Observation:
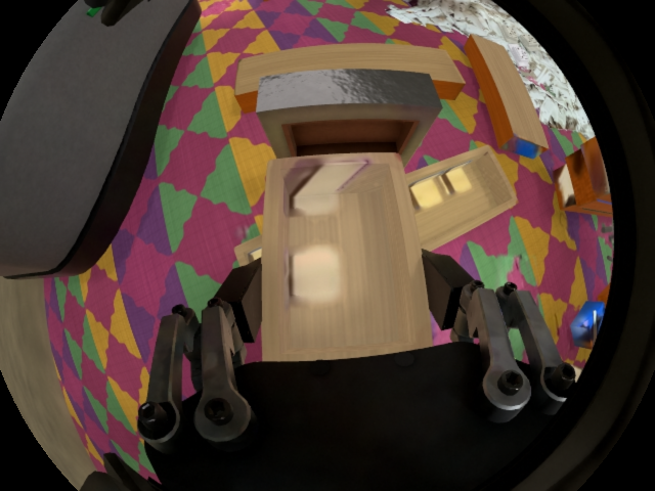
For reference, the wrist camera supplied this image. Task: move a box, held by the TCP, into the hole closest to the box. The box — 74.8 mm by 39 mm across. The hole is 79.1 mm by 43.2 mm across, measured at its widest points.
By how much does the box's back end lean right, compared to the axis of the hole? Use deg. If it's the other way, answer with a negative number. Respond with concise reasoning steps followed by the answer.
Leading end at (334, 173)
50 mm back along its center line: (340, 251)
If it were straight, that would be at (340, 254)
The difference has a component of 0.9 px right
At about 1.8 px/mm, that's 0.9 / 1.8 = 0.5 mm
Its back end leans asin(0.5 / 50) = 1° that way, so its leading end points left
=> 1
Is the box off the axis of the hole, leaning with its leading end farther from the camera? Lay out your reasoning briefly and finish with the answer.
If it were straight, the box would be seen about 66° from end-on
It's seen about 54° from end-on
Its back end leans 66 - 54 = 12° closer to the camera, so its leading end points farther from the camera
=> Yes
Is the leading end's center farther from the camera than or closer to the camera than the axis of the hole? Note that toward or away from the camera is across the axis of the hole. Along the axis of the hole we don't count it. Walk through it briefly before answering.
Leading end at (334, 173), hole at (350, 139)
Gap along the axis ≈ 27.9 mm
Pushed straight in, it lands at (331, 136)
Its miss has a component of 4.5 px closer to the camera
Scale that way ≈ 0.78 px/mm
Offset = 4.5 / 0.78 = 5.8 mm
=> Closer
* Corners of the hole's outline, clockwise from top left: (286, 125), (414, 121), (398, 153), (296, 157)
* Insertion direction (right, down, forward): [-0.06, -0.99, 0.13]
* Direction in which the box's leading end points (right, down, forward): [-0.05, -0.95, 0.32]
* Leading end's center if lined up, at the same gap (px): (354, 175)
